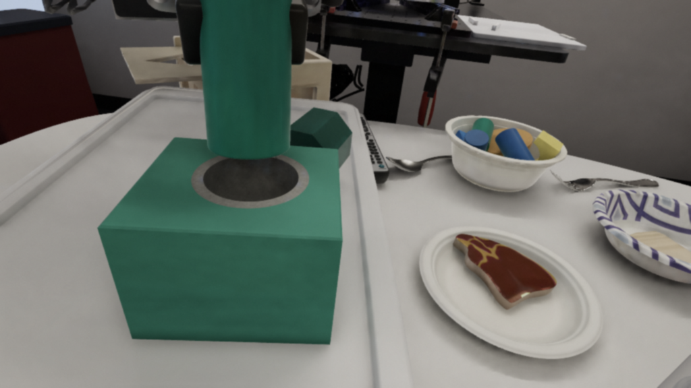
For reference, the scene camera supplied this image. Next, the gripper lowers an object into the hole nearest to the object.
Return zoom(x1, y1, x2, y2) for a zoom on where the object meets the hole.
zoom(100, 0, 410, 310)
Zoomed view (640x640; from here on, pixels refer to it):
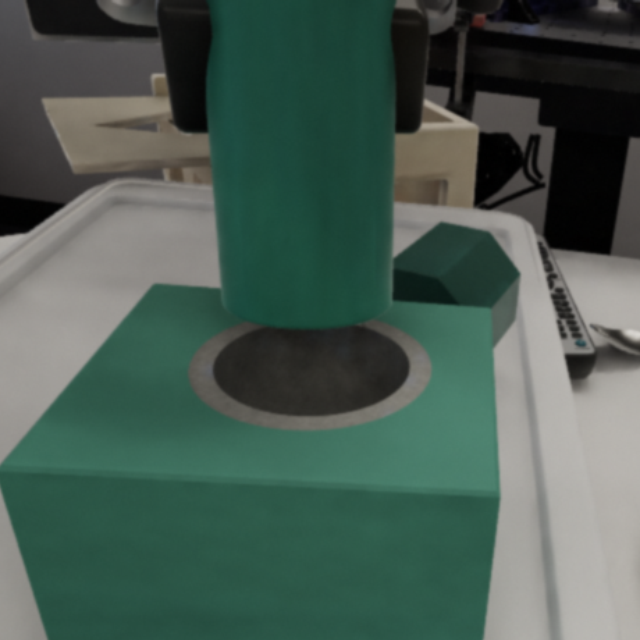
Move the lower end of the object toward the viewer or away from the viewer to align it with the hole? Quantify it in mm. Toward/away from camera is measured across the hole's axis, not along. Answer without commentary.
3 mm toward
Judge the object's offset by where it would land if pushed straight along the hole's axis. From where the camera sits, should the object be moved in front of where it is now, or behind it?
in front
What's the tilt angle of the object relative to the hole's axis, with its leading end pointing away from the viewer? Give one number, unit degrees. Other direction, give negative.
-7.0
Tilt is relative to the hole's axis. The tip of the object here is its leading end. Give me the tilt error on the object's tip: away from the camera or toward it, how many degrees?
Toward the camera, 7.0°
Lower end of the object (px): [309, 302]
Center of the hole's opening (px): [314, 363]
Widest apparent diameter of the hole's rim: 197 px
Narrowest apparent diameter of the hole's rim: 95 px
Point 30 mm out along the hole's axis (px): [308, 202]
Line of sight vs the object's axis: 71.6°
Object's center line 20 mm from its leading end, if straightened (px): [305, 191]
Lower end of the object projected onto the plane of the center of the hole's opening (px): [311, 355]
